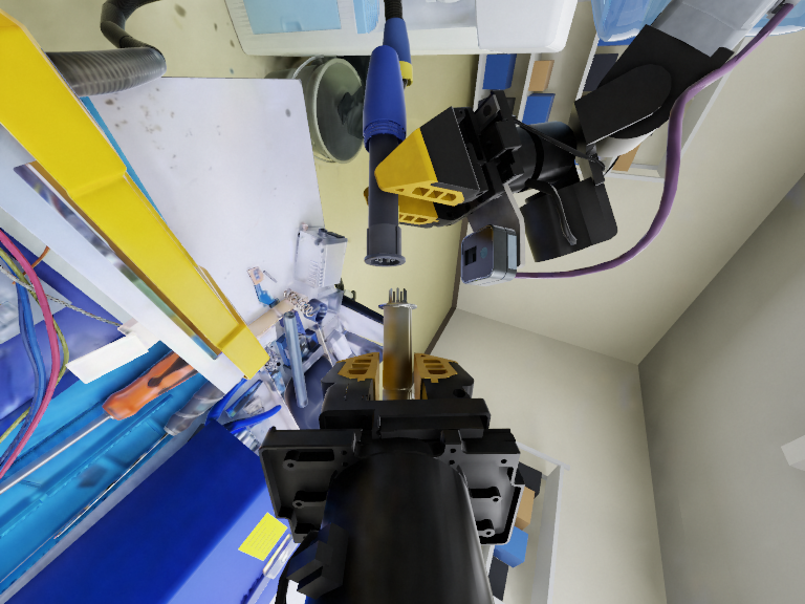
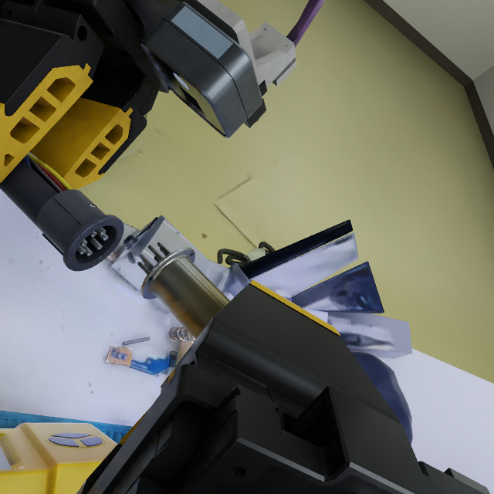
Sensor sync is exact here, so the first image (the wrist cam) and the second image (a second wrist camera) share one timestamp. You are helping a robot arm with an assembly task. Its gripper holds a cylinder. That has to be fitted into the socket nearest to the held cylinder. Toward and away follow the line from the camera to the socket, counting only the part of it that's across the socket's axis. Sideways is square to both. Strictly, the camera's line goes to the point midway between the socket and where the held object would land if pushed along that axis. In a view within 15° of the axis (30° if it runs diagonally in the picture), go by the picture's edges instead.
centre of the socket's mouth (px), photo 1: [384, 262]
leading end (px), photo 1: [397, 289]
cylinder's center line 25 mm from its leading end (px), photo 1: [397, 322]
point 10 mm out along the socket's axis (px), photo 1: [384, 275]
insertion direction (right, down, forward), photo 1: [0.00, -0.99, 0.10]
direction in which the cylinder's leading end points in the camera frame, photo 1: [0.00, -0.98, 0.18]
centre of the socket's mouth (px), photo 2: [96, 245]
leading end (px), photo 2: [149, 253]
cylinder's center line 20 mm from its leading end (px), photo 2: [179, 284]
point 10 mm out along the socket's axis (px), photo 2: [111, 260]
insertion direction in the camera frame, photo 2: [-0.73, -0.64, 0.25]
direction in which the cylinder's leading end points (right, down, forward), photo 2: [-0.69, -0.65, 0.31]
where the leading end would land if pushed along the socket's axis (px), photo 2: [121, 226]
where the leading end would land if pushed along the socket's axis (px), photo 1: [397, 265]

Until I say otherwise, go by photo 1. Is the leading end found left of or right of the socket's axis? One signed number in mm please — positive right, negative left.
9.5

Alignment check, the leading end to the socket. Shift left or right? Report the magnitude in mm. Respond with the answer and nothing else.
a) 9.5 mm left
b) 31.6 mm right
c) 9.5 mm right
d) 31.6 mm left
a

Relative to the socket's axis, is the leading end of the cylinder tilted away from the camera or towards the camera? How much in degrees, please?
4 degrees away

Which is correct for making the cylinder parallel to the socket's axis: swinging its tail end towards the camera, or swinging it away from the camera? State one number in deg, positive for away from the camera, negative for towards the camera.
4

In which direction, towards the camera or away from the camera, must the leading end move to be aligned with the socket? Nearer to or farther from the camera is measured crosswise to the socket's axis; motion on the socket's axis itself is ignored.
towards

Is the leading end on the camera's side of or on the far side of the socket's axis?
far side

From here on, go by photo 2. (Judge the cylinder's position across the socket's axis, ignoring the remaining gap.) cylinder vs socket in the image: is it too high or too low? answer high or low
high

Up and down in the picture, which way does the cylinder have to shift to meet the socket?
Down

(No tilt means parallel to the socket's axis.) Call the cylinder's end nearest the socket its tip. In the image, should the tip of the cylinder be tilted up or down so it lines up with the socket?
down

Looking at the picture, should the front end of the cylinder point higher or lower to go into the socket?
lower

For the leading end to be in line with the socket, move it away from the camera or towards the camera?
towards

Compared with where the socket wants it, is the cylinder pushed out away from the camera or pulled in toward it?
Pushed out
